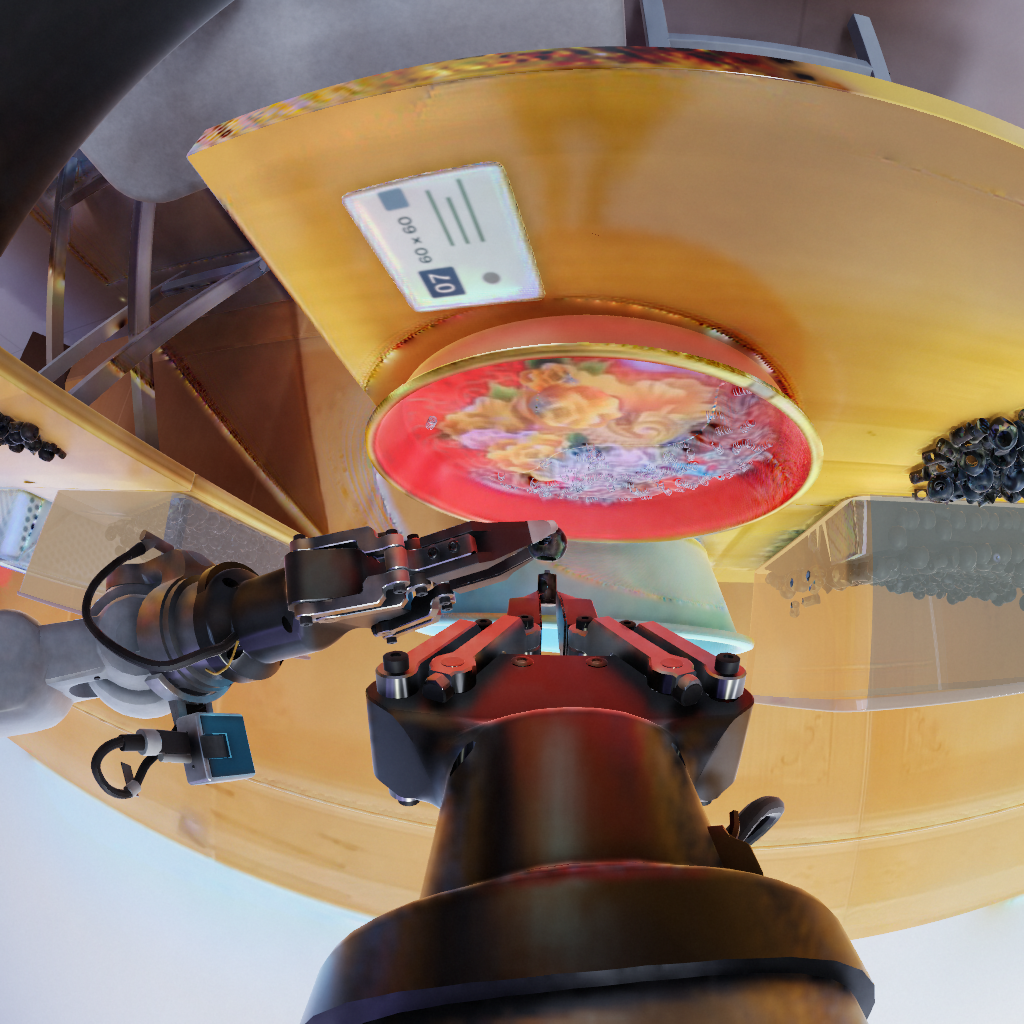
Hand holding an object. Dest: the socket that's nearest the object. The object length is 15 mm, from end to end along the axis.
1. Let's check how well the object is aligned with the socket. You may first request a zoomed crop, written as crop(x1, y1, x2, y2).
crop(500, 530, 600, 630)
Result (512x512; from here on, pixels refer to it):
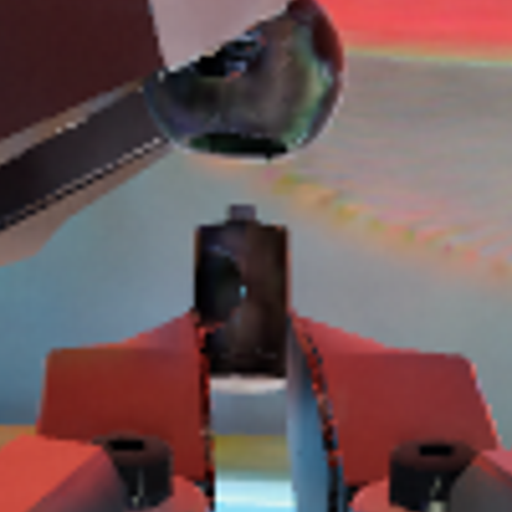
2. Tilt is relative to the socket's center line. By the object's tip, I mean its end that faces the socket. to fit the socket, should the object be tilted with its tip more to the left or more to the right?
right
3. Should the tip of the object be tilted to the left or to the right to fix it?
The tip should be tilted to the right.
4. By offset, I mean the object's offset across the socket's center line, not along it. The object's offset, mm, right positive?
0.8 mm
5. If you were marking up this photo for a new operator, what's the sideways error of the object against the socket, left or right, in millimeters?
Right, 0.8 mm
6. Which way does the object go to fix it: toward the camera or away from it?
Away from the camera, 4.2 mm.
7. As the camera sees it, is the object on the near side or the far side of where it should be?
the near side
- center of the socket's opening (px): (237, 145)
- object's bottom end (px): (242, 207)
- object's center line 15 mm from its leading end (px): (240, 380)
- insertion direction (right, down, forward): [0.09, -0.95, 0.30]
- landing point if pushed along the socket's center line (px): (247, 135)
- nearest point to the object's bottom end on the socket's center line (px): (231, 216)
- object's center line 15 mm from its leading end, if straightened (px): (228, 380)
